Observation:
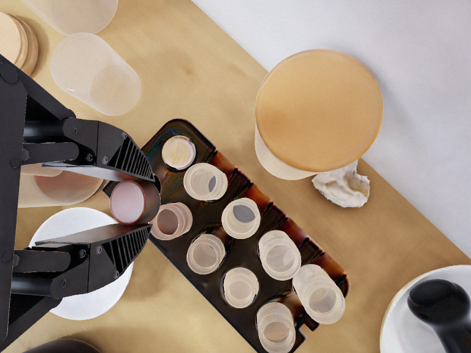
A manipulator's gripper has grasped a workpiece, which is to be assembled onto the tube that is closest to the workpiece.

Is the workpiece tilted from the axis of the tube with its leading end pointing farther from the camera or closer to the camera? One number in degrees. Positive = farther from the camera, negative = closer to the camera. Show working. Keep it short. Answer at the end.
If it were straight, the workpiece would be seen about 24° from end-on
It's seen about 39° from end-on
Its tail end leans 39 - 24 = 15° farther from the camera, so its leading end points closer to the camera
Answer: -15

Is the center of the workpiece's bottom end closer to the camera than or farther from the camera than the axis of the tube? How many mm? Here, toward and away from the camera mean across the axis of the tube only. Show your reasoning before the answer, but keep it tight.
Leading end at x=142, y=201, tube at x=164, y=223
Gap along the axis ≈ 14.9 mm
Pushed straight on, it lands at x=150, y=201
Its miss has a component of 10.0 px farther from the camera
Scale that way ≈ 1.29 px/mm
Offset = 10.0 / 1.29 = 7.8 mm
Answer: Farther, 7.8 mm

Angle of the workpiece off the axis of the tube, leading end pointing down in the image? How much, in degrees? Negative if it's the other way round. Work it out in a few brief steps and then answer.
Leading end at x=142, y=201
10 mm back along its center line: x=132, y=202
If it were straight, that would be at x=136, y=202
The difference has a component of 0.7 px up in the image
At about 1.49 px/mm, that's 0.7 / 1.49 = 0.5 mm
Its tail end leans asin(0.5 / 10) = 3° that way, so its leading end points down in the image
Answer: 3

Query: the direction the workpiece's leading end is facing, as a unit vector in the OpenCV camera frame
[0.33, 0.07, 0.94]

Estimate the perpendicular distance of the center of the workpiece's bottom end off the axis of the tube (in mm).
19.7 mm
